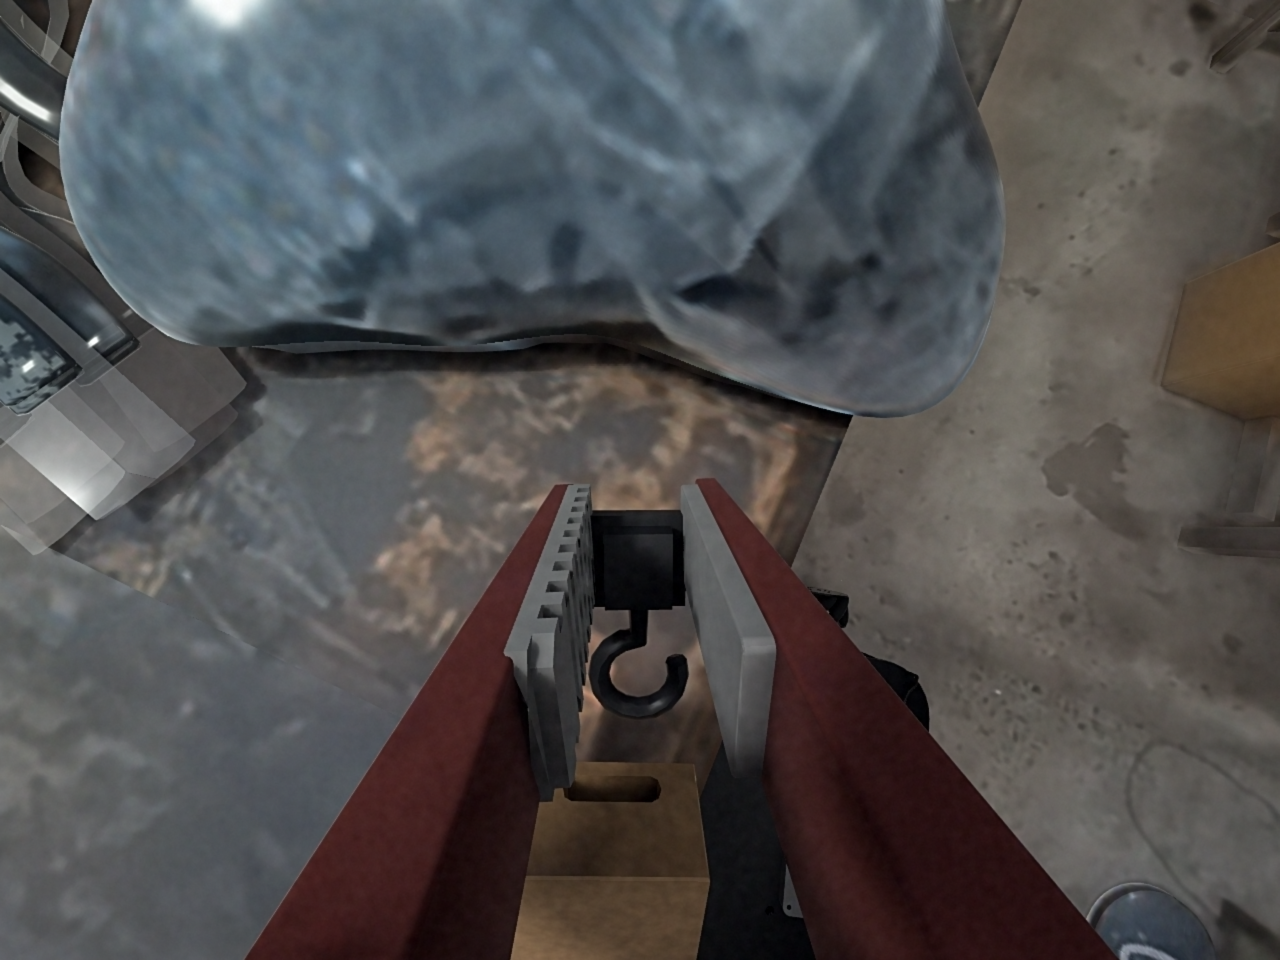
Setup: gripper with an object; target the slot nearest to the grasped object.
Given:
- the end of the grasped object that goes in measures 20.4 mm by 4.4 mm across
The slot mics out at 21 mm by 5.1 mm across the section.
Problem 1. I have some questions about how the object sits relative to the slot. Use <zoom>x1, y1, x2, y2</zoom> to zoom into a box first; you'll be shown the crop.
<zoom>420, 490, 880, 950</zoom>
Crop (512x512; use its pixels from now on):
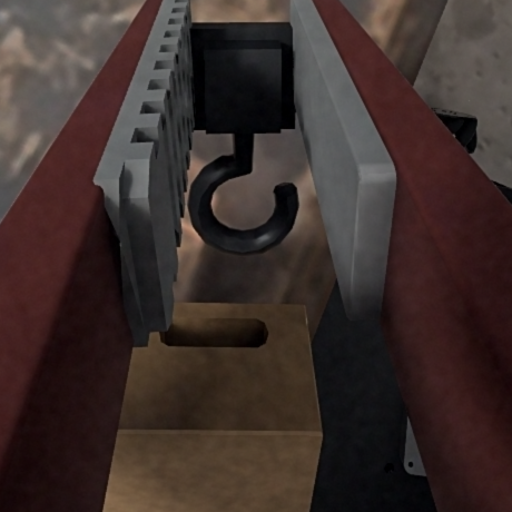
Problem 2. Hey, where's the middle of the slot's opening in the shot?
[214, 332]
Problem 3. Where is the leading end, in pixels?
[243, 253]
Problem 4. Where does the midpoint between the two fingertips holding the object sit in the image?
[241, 42]
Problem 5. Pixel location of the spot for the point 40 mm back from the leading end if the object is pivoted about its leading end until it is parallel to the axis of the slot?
[253, 63]
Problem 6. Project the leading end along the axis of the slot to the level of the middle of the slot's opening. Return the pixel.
[240, 316]
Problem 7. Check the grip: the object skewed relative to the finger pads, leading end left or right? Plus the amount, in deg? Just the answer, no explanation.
left, 2°
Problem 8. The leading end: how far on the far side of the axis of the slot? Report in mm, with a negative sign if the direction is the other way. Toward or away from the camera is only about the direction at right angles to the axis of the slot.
3.0
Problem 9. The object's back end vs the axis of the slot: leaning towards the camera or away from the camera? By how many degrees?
away, 10°
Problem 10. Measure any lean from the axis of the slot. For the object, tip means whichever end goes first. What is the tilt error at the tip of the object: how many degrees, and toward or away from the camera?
10° toward the camera
